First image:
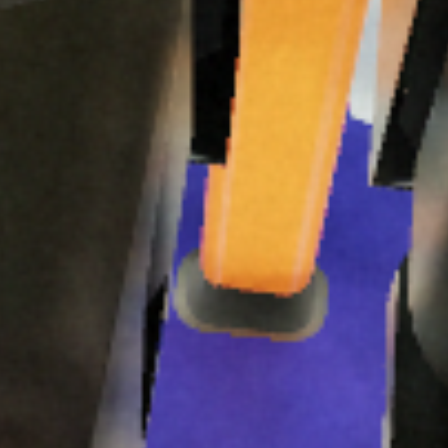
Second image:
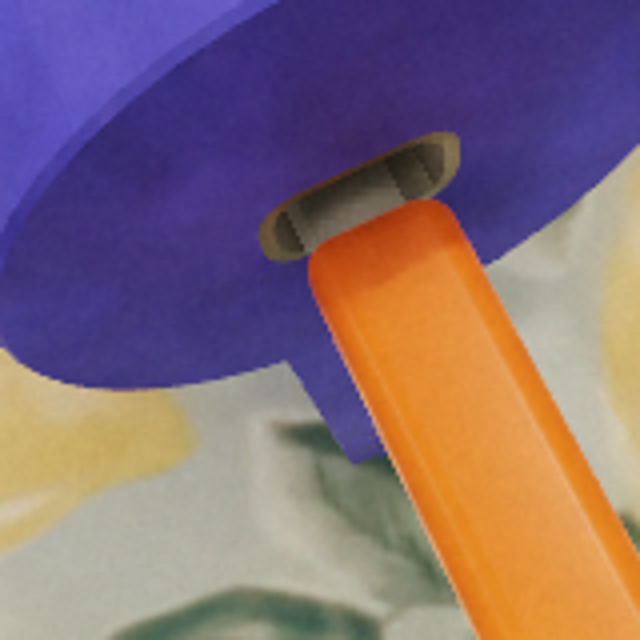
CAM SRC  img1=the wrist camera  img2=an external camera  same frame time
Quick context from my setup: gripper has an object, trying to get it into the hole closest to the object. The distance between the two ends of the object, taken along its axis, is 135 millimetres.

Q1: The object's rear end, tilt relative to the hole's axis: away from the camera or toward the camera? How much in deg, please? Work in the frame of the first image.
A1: Toward, 5°
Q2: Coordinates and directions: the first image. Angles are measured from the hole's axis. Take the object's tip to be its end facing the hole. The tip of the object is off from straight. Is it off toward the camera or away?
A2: away
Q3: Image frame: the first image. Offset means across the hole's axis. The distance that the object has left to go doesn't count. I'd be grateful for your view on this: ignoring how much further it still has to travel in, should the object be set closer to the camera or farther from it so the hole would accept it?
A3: closer
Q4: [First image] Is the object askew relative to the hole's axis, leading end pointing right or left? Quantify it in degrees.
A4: Left, 1°
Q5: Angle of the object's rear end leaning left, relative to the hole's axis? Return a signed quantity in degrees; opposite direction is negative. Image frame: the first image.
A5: -1
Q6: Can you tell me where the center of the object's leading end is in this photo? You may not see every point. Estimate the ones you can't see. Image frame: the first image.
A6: (255, 269)
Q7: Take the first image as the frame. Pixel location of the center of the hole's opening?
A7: (251, 292)
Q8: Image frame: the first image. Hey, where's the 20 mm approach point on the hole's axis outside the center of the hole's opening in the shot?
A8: (268, 164)
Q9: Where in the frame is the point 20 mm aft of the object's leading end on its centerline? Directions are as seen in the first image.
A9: (272, 154)
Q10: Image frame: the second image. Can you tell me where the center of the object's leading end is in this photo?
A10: (369, 230)
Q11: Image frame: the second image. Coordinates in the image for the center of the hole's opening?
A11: (359, 200)
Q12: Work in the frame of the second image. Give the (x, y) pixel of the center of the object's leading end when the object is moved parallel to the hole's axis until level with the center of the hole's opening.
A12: (359, 209)
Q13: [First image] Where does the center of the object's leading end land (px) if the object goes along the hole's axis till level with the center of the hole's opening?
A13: (254, 280)
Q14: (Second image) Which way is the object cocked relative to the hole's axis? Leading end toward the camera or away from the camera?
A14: Away
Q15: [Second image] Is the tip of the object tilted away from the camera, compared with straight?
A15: Yes
